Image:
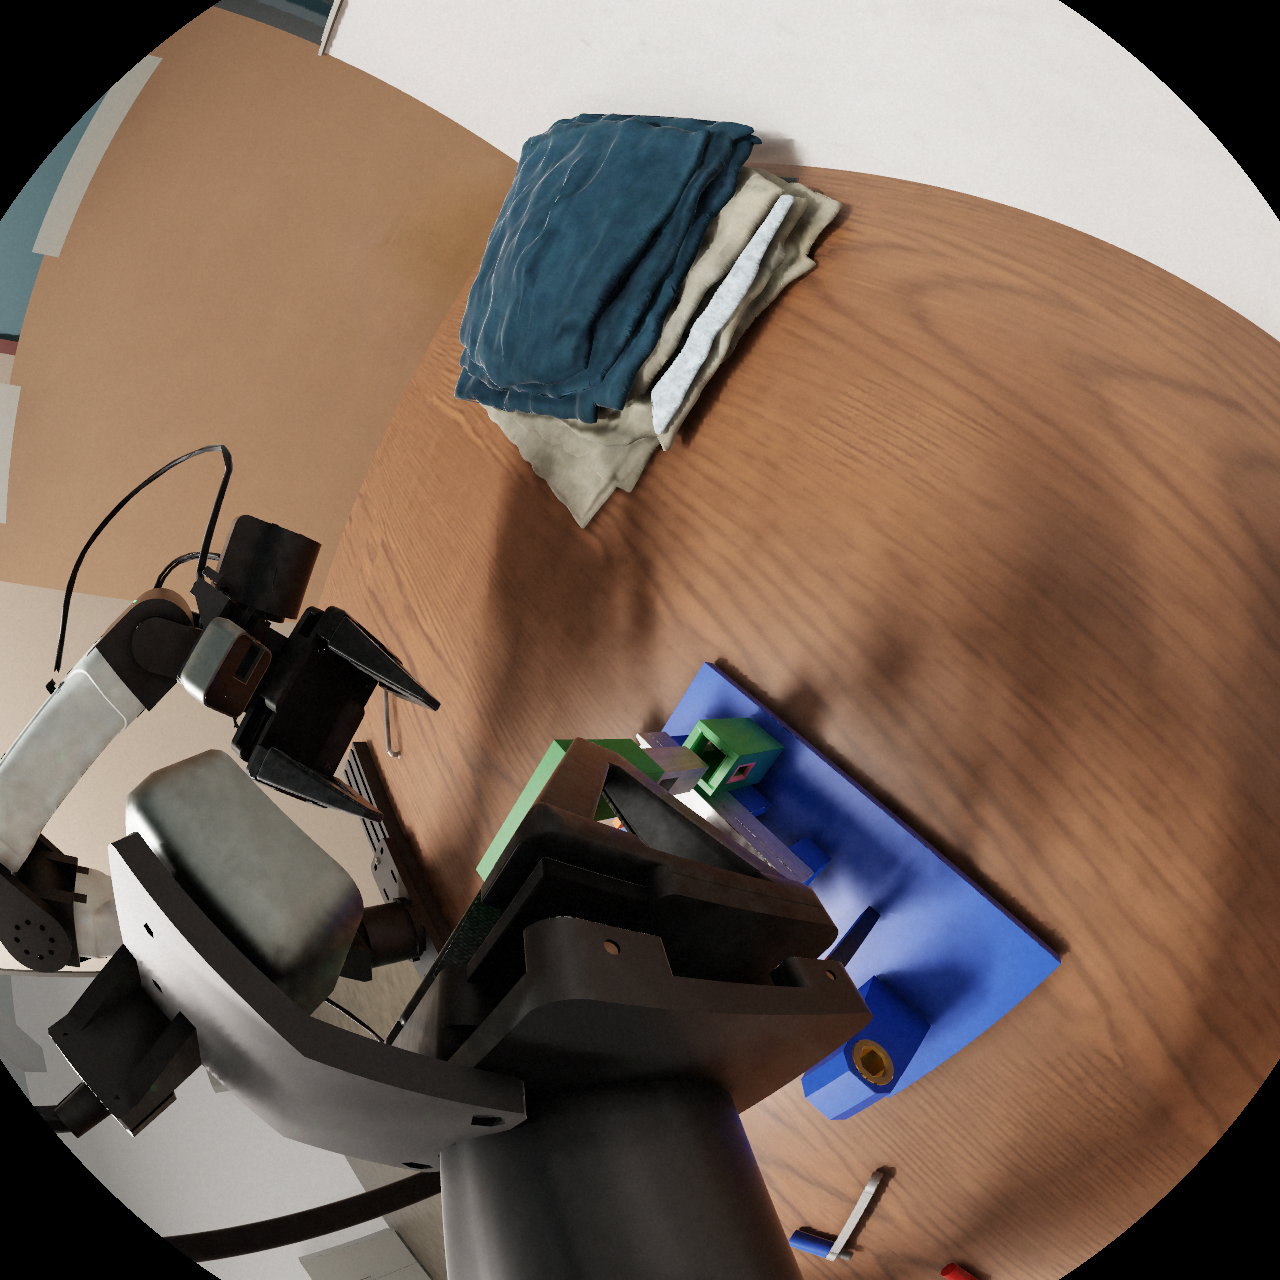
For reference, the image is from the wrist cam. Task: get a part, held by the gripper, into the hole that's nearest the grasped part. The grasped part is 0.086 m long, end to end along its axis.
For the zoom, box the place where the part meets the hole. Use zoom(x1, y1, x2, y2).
zoom(620, 670, 780, 830)
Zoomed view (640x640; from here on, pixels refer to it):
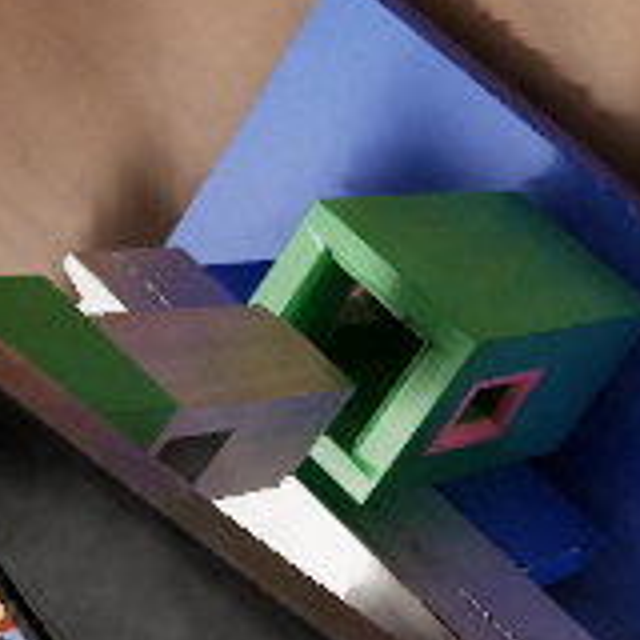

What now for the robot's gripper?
Swing the part's rear end 5 deg to the far side, pivoting on its leading end. Shift the part 3.6 mm toward the top of the picture and 1.7 mm to the far side. Then push it straight in.

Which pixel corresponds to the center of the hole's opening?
(339, 351)

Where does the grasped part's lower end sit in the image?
(294, 392)

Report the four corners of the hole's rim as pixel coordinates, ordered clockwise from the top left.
(327, 249), (428, 342), (350, 453), (254, 360)

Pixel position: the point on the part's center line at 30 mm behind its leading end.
(146, 412)

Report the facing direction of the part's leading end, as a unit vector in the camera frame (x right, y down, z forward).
[0.55, 0.14, 0.82]

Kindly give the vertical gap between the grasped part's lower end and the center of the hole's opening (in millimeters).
12.9 mm

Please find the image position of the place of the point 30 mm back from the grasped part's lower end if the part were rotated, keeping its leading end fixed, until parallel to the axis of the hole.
(122, 421)

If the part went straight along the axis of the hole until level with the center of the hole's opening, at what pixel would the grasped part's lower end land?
(356, 381)
